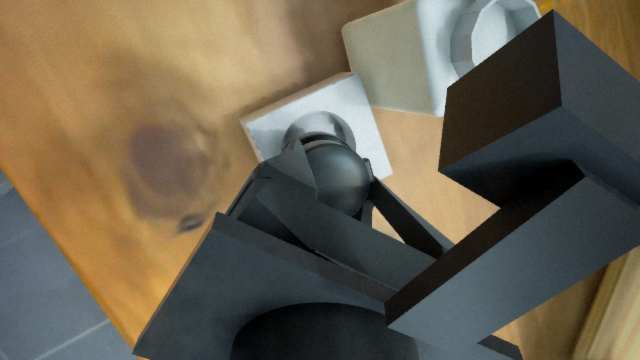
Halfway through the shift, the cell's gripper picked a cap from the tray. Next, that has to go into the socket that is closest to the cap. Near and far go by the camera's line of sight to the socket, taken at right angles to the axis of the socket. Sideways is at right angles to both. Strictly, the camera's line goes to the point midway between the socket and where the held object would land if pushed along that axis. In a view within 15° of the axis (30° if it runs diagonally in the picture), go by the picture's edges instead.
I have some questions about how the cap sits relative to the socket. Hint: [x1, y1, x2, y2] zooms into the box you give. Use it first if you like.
[230, 90, 410, 270]
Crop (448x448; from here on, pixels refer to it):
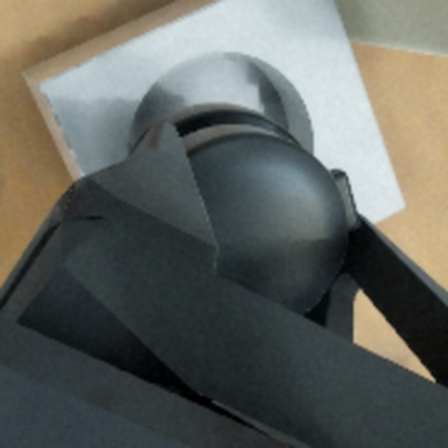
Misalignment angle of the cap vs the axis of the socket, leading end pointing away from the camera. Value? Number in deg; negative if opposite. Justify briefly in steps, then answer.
If it were straight, the cap would be seen about 22° from end-on
It's seen about 20° from end-on
Its back end leans 22 - 20 = 2° towards the camera, so its leading end points away from the camera
Final answer: 2
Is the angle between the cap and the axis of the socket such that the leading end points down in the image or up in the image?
up
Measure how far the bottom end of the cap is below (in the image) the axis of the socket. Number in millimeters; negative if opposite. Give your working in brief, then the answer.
Leading end at (213, 197), socket at (224, 150)
Gap along the axis ≈ 7.8 mm
Pushed straight in, it lands at (202, 190)
Its miss has a component of 45.4 px down in the image
Scale that way ≈ 4.3 px/mm
Offset = 45.4 / 4.3 = 10.6 mm
Final answer: 10.6
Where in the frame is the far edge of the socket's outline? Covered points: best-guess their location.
(300, 196)
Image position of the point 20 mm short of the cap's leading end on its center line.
(233, 223)
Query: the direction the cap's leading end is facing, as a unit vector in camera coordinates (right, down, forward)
[-0.22, -0.30, 0.93]
